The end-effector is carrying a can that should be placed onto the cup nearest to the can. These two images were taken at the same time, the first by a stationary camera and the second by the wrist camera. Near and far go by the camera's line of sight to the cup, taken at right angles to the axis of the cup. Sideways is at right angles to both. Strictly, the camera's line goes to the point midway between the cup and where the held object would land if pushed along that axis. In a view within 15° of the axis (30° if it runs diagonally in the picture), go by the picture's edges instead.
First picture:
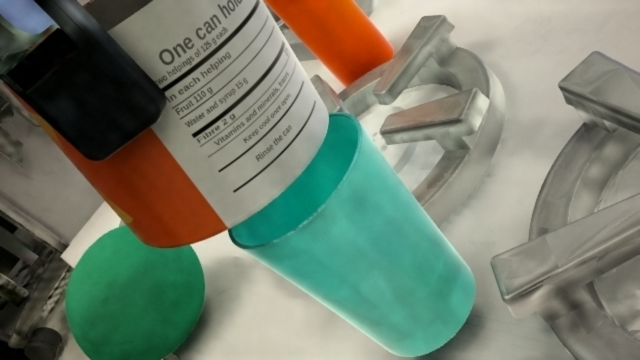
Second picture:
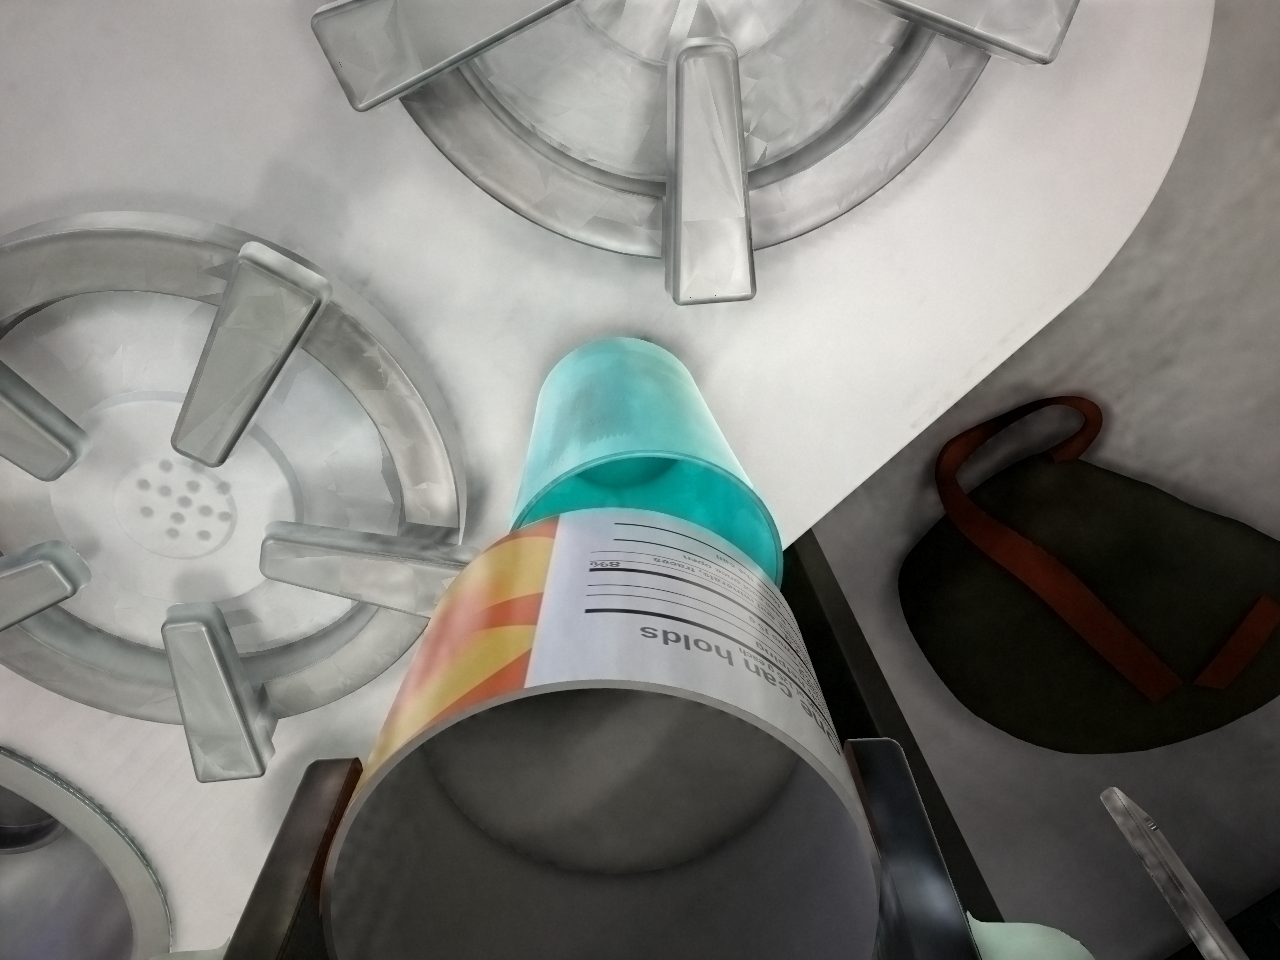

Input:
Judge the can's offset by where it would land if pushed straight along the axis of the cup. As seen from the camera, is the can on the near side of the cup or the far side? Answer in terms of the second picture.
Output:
far
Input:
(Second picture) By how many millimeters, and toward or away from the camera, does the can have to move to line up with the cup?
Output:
14.2 mm toward the camera.
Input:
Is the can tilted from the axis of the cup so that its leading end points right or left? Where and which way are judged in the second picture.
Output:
Right
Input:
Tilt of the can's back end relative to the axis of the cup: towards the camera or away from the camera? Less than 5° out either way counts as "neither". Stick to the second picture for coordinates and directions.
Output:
Towards
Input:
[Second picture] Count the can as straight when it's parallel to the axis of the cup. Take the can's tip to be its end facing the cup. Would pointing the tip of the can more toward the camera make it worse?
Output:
No
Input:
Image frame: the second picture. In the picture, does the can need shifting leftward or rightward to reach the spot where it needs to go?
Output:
It needs shifting rightward.
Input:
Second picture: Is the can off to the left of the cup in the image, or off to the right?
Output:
It's off to the left.
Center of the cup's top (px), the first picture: x=290, y=176
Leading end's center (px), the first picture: x=231, y=168
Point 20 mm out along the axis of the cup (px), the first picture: x=242, y=129
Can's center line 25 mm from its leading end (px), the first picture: x=181, y=99
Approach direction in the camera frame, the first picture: [0.63, 0.62, 0.47]
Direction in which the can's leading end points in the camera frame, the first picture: [0.47, 0.74, 0.48]
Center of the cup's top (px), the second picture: x=643, y=579
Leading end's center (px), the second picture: x=613, y=686
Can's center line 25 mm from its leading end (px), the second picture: x=610, y=774
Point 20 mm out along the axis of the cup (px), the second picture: x=654, y=653
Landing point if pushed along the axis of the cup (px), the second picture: x=610, y=650
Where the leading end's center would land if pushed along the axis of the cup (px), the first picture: x=253, y=188
